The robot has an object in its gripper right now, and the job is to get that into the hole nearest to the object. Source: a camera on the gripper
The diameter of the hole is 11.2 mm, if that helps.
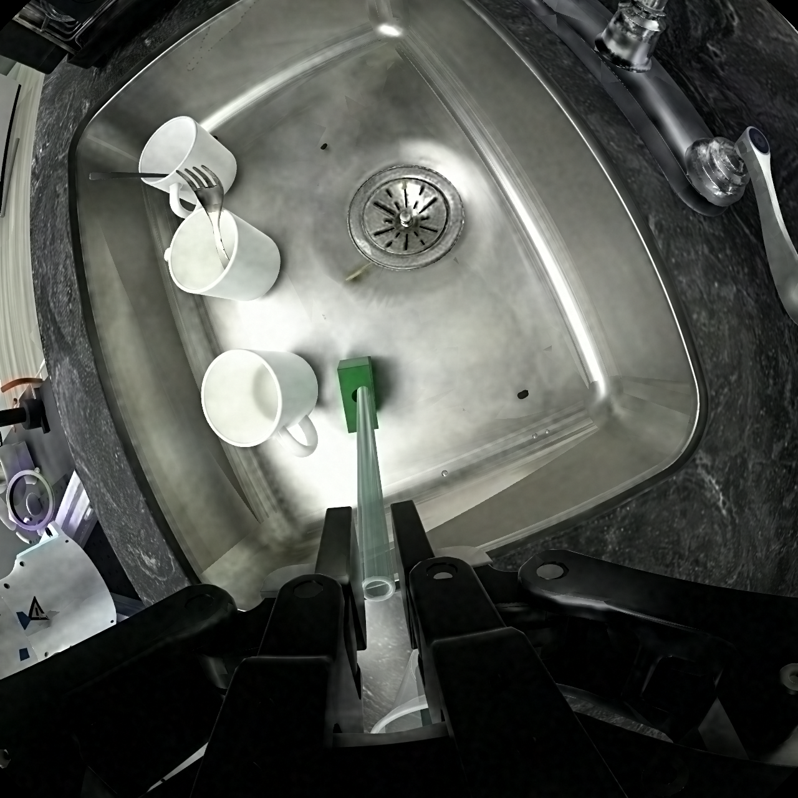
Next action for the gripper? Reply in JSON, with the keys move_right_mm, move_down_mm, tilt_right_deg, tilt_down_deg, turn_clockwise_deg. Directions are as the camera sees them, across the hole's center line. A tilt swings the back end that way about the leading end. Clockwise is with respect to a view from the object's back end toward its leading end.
{"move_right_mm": -3.7, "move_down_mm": 5.3, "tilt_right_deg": 0, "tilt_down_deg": 0, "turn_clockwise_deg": 0}
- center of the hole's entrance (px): (358, 396)
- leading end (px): (363, 392)
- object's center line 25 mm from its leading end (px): (363, 401)
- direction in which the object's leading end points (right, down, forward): [-0.11, -0.27, 0.96]
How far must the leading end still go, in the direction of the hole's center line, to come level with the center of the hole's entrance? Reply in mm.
Unclear at this size: probably 0 to 29 mm. A closer look would help.
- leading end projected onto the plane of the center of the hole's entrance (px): (363, 389)
